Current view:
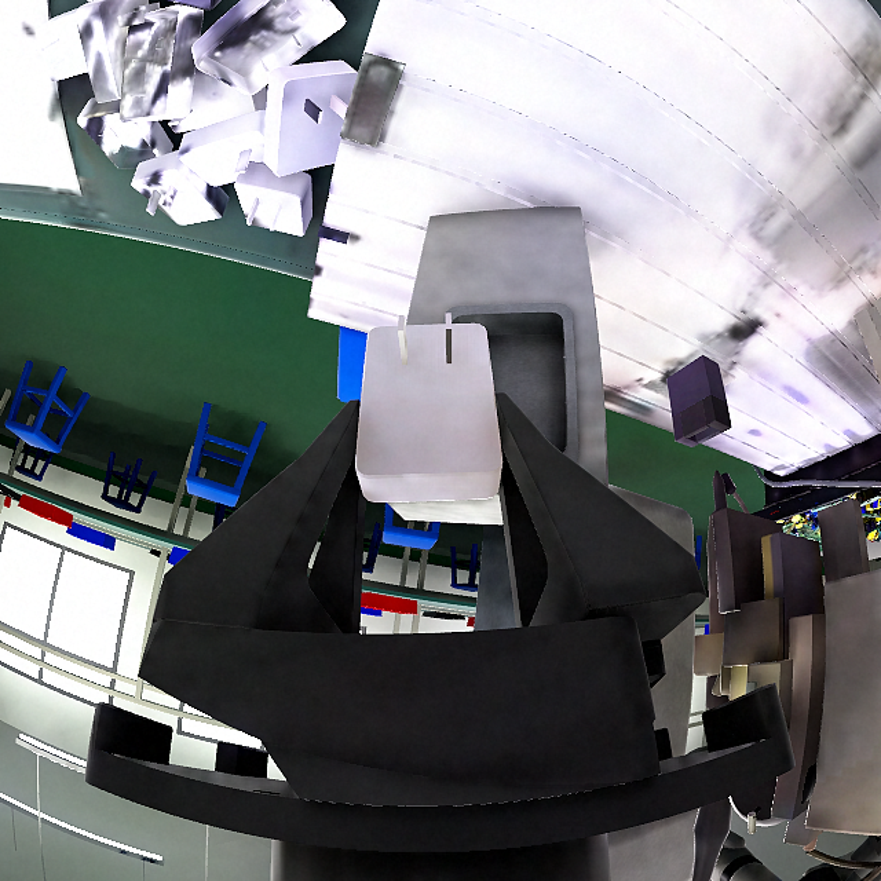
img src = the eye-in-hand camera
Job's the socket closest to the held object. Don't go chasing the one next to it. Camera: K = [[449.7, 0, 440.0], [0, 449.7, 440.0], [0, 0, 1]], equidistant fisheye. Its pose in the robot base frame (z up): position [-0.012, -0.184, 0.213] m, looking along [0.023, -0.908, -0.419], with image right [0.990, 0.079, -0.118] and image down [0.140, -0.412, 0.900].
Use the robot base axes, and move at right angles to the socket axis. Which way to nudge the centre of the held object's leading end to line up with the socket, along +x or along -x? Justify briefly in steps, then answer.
Move right ≈ 26.5 mm, along [0.90, 0.28, -0.34]
Move to the far side ≈ 13.7 mm, along [-0.33, -0.10, -0.94]
x: 26.5 × 0.9 + 13.7 × -0.33 = 19.3 mm
=> +x

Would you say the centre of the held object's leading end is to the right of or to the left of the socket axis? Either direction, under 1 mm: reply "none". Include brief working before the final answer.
Leading end at (429, 419), socket at (503, 377)
Gap along the axis ≈ 10.7 mm
Pushed straight in, it lands at (437, 435)
Its miss has a component of 81.2 px left
Scale that way ≈ 3.06 px/mm
Offset = 81.2 / 3.06 = 26.5 mm
=> left

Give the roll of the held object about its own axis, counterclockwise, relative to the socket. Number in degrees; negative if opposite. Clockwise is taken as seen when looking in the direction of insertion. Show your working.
Across its leading end, its midline runs from (367, 421) to (492, 417)
Matched to the socket, that would run from (368, 413) to (492, 425)
So it's rolled about 9° counterclockwise
=> +9

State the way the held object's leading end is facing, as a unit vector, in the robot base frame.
[0.11, -0.99, 0.12]

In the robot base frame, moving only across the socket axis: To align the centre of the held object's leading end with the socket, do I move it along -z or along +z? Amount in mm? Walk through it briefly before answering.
Move right ≈ 26.5 mm, along [0.90, 0.28, -0.34]
Move to the far side ≈ 13.7 mm, along [-0.33, -0.10, -0.94]
z: 26.5 × -0.34 + 13.7 × -0.94 = -21.9 mm
=> 21.9 mm -z

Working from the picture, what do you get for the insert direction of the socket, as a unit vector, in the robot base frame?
[0.30, -0.96, 0.00]

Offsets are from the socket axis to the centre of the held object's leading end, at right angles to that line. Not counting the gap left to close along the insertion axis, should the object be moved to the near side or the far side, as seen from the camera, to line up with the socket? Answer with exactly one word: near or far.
far

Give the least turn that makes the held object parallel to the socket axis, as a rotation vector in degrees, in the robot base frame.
[7, 2, 11]

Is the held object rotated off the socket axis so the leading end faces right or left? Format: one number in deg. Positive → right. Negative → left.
-12

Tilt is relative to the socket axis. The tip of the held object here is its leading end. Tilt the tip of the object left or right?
Right

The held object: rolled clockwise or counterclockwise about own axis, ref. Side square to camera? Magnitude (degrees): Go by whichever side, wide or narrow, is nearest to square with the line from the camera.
2° clockwise
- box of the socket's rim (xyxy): [433, 311, 566, 457]
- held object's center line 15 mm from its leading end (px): (427, 388)
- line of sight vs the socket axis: 34°
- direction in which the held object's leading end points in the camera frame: [0.02, 0.53, 0.85]
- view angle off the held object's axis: 35°
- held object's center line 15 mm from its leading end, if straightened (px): (416, 393)
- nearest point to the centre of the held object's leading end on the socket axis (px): (500, 358)
